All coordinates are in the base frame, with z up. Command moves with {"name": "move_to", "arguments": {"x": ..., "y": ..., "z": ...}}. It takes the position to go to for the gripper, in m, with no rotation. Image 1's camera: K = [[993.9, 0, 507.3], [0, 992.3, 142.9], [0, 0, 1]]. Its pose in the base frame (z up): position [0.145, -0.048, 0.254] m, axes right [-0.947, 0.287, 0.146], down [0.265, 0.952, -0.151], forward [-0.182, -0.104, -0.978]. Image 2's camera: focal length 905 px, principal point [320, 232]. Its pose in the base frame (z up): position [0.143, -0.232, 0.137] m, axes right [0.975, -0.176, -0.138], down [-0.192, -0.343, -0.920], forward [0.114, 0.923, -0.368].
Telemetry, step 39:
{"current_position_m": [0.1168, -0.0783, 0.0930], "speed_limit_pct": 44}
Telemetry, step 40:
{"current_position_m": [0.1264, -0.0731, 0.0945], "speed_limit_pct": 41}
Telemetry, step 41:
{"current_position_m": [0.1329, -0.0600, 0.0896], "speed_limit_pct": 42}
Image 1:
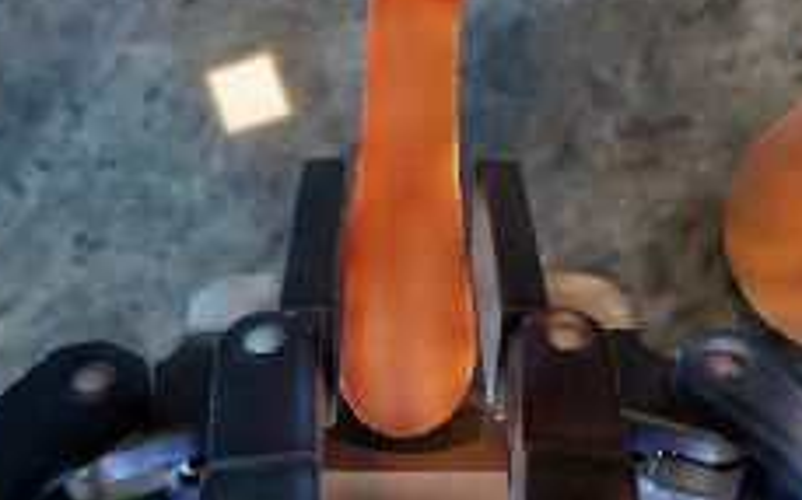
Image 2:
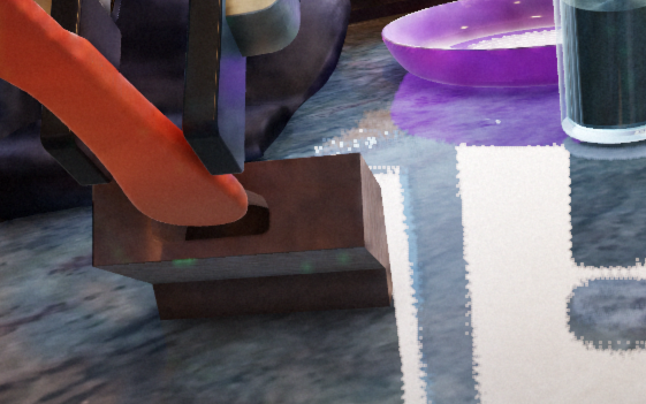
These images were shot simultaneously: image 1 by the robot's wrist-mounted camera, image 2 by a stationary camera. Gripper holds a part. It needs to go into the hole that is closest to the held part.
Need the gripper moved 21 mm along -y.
{"name": "move_to", "arguments": {"x": 0.1329, "y": -0.0810, "z": 0.0896}}
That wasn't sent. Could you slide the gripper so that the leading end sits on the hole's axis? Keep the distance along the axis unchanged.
{"name": "move_to", "arguments": {"x": 0.1322, "y": -0.0597, "z": 0.0896}}
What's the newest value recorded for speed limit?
42%
